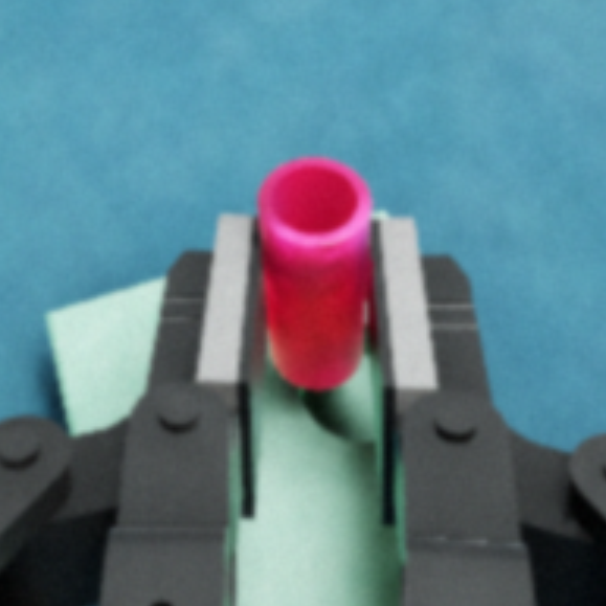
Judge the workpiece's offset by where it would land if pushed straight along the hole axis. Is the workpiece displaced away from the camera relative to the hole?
Yes
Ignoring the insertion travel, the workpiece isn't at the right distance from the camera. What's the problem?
It's too far from the camera.
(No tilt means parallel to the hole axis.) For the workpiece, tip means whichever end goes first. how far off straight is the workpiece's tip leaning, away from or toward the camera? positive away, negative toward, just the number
-6°
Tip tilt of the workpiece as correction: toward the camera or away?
As correction, the tip should be tilted 6° away from the camera.
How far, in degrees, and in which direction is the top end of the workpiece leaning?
2° to the right
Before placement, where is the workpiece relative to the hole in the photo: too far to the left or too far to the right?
It's too far to the left.
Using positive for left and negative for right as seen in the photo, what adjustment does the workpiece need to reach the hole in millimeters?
-6.5 mm
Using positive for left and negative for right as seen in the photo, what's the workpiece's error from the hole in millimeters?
+6.5 mm
